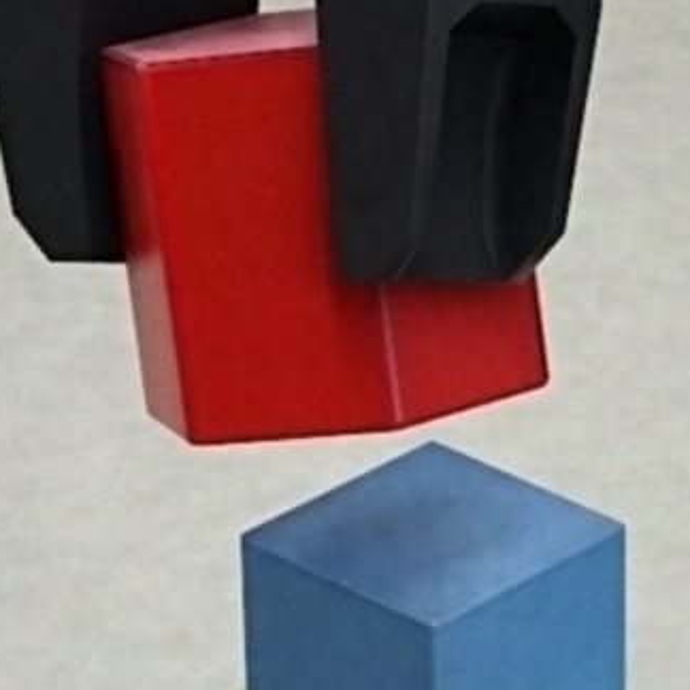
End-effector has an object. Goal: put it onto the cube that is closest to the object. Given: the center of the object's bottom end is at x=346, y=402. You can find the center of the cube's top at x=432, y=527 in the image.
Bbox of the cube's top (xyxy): [234, 436, 631, 625]
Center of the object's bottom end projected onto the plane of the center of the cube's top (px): x=351, y=539
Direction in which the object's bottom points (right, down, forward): [0.13, 0.98, 0.16]
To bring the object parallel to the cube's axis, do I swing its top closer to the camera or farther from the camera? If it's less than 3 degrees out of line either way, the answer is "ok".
Closer
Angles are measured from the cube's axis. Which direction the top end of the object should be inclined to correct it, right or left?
It should be inclined to the right.
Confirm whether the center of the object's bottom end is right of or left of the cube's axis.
Left
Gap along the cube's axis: 16.7 mm
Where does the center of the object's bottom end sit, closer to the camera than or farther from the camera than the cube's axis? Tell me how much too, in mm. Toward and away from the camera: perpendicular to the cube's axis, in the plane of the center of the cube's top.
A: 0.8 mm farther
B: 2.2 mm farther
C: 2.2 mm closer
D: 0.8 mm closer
C
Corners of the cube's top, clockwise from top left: x=234, y=533, x=432, y=436, x=631, y=521, x=433, y=625
